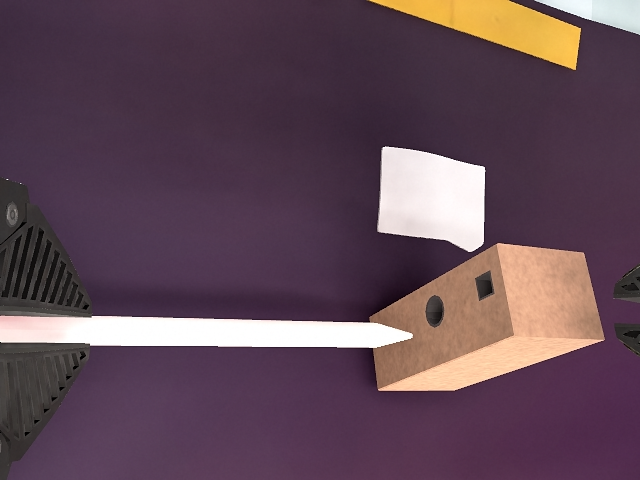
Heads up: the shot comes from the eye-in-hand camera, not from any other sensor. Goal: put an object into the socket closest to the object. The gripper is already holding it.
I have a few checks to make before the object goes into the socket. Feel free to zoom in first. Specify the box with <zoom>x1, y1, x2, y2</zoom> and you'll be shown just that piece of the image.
<zoom>360, 280, 490, 410</zoom>
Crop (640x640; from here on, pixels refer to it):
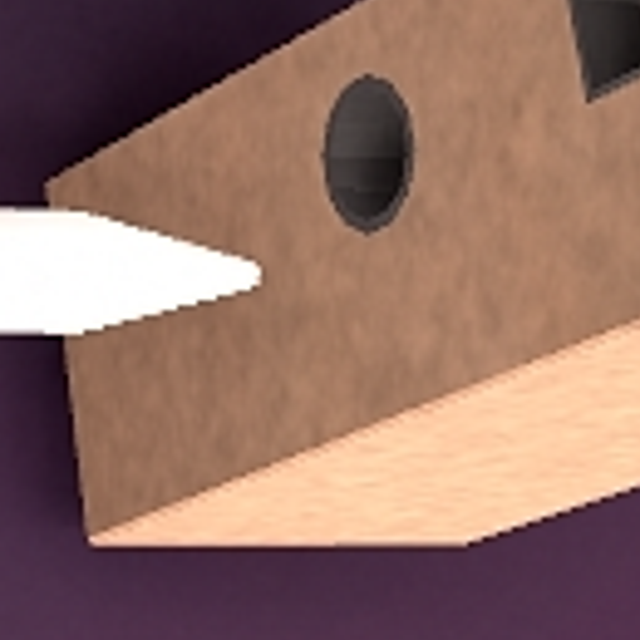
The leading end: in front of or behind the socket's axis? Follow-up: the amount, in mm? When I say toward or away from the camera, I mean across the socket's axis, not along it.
in front, 1 mm
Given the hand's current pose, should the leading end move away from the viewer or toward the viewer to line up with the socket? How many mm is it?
away, 1 mm
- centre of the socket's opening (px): [367, 154]
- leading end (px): [257, 274]
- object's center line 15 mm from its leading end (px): [80, 271]
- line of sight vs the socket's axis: 55°
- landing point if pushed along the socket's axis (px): [369, 278]
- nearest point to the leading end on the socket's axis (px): [256, 147]
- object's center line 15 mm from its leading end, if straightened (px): [81, 267]
